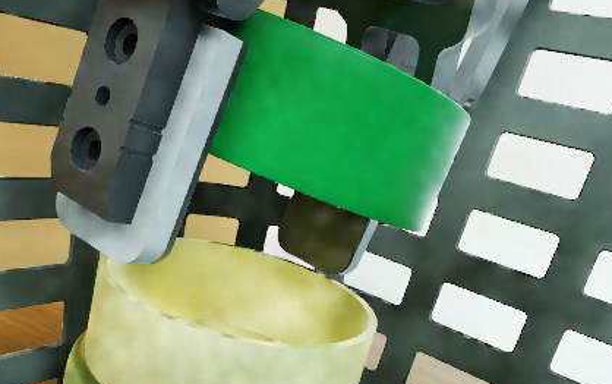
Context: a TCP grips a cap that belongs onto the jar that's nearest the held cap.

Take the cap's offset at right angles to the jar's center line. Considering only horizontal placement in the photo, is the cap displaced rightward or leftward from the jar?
It's displaced leftward.
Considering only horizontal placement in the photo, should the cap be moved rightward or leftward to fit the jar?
It should be moved rightward.
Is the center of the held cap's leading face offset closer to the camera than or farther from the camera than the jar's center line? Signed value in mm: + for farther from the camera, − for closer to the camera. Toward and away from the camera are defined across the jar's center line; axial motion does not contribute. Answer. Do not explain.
0.0
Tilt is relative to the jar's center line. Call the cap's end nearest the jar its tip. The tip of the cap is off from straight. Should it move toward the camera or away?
away
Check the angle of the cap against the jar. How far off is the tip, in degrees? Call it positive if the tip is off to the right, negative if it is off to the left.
-9°
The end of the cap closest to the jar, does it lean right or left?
It leans left.
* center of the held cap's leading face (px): (265, 163)
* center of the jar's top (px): (239, 283)
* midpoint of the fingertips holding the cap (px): (231, 253)
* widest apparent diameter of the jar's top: 285 px
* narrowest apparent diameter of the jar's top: 91 px
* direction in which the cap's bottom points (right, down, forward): [-0.38, 0.89, 0.25]
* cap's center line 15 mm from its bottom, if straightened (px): (283, 89)
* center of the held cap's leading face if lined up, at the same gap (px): (268, 164)
